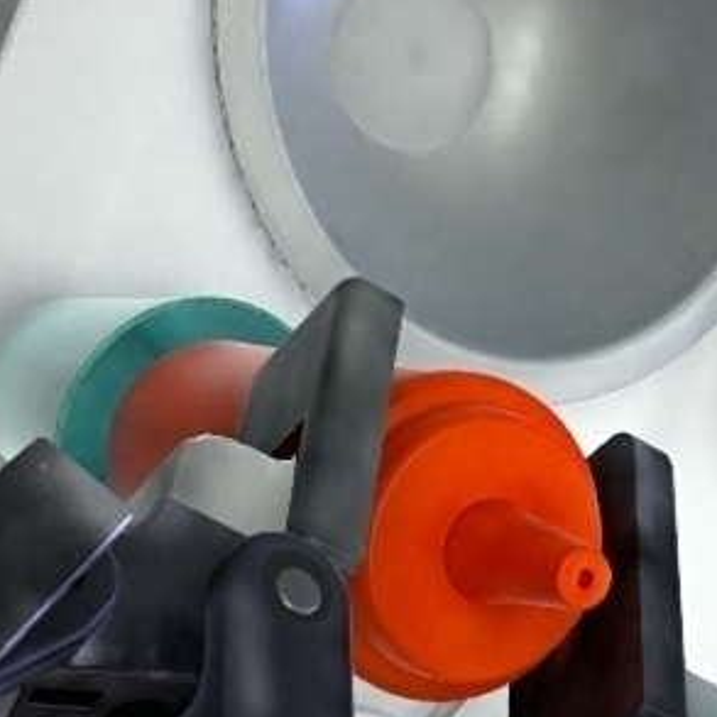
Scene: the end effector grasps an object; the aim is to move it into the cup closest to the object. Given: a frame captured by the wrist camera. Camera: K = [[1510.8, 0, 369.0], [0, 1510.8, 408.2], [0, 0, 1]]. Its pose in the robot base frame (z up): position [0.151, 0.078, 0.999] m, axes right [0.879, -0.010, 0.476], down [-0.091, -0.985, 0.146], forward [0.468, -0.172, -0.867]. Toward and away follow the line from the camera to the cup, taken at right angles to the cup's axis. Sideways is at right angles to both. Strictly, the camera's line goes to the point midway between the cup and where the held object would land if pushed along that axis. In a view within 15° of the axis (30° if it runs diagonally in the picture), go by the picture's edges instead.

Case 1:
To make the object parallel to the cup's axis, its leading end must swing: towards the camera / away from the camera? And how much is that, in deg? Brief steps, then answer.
If it were straight, the object would be seen about 25° from end-on
It's seen about 18° from end-on
Its rear end leans 25 - 18 = 7° towards the camera, so its leading end points away from the camera
=> Towards, 7 deg
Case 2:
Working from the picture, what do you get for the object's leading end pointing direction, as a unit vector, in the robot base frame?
[0.09, -0.07, -0.99]
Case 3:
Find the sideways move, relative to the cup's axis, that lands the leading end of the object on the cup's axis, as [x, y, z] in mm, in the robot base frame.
[-0.3, -0.3, 0.0]
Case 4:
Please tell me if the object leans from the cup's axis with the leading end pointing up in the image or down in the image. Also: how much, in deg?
Down, 1 deg
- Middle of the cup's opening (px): (203, 449)
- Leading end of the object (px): (214, 451)
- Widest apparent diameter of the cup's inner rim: 292 px
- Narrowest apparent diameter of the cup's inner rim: 264 px
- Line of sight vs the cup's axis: 25 deg
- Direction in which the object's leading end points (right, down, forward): [-0.39, -0.08, 0.92]
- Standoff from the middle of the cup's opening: 3.7 mm
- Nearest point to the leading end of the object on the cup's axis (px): (212, 453)
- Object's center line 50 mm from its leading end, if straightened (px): (365, 518)
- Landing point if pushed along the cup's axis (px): (205, 447)
